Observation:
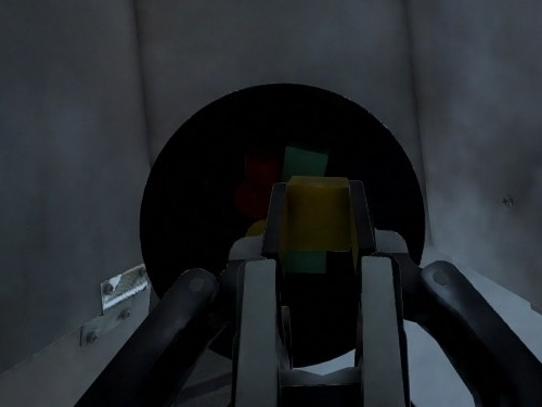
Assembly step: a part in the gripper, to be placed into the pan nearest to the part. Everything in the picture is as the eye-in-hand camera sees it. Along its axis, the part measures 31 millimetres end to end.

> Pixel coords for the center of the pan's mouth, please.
(284, 225)
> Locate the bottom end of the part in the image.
(318, 203)
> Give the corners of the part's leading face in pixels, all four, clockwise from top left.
(292, 175), (347, 177), (344, 230), (290, 228)
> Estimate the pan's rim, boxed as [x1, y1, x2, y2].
[141, 85, 422, 365]
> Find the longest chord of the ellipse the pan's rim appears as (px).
281 px
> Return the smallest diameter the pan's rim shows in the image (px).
278 px
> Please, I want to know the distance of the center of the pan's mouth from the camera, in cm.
17.5 cm
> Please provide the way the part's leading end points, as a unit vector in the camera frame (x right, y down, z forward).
[-0.03, -0.15, 0.99]
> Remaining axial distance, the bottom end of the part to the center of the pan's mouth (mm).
Hard to tell from nearly end-on: about 0 to 18 mm. A side view would settle it.
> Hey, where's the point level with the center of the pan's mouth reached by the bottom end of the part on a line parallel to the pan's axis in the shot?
(318, 202)
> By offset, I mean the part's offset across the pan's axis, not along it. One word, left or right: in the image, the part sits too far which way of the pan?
right
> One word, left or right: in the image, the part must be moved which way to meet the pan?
left
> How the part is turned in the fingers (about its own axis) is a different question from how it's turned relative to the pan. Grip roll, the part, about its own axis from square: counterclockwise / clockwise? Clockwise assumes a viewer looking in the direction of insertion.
Clockwise
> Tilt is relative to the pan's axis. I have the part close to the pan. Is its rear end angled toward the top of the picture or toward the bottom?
Bottom
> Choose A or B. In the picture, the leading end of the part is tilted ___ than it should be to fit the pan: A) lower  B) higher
B
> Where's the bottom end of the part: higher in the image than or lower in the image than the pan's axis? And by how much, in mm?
Higher, 13.8 mm
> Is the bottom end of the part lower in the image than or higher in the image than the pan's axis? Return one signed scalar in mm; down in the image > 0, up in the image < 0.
-13.8
